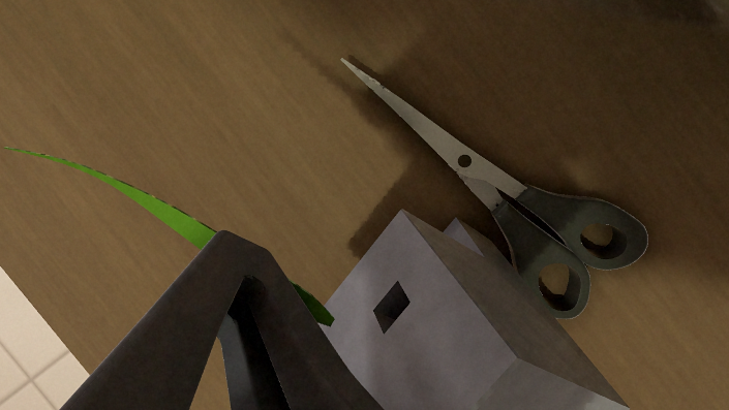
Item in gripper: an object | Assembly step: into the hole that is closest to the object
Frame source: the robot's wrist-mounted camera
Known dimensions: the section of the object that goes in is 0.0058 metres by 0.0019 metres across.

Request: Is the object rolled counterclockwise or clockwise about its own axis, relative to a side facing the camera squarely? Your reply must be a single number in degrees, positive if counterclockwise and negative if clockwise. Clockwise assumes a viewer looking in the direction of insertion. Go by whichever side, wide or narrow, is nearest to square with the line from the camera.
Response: -13

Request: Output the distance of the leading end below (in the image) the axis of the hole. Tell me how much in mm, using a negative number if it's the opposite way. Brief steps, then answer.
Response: Leading end at [331, 321], hole at [390, 306]
Gap along the axis ≈ 17.2 mm
Pushed straight in, it lands at [381, 340]
Its miss has a component of 35.4 px down in the image
Scale that way ≈ 4.16 px/mm
Offset = 35.4 / 4.16 = 8.5 mm
Answer: 8.5

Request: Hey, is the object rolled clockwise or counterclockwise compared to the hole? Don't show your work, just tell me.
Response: counterclockwise

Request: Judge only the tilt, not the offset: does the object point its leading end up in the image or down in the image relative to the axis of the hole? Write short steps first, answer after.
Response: Leading end at [331, 321]
50 mm back along its center line: [157, 211]
If it were straight, that would be at [136, 245]
The difference has a component of 38.9 px up in the image
At about 5.19 px/mm, that's 38.9 / 5.19 = 7.5 mm
Its tail end leans asin(7.5 / 50) = 9° that way, so its leading end points down in the image
Answer: down

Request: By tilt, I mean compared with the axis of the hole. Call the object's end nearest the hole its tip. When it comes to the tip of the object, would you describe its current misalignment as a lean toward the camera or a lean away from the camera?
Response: Toward

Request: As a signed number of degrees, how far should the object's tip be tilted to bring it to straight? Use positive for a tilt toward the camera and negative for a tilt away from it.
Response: -14°

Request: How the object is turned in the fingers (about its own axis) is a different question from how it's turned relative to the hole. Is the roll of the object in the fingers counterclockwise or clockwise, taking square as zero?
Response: counterclockwise

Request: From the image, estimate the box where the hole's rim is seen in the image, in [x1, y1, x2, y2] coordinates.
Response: [372, 280, 410, 334]

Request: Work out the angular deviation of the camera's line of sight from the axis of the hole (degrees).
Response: 46 degrees

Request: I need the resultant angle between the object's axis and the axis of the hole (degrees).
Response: 16 degrees
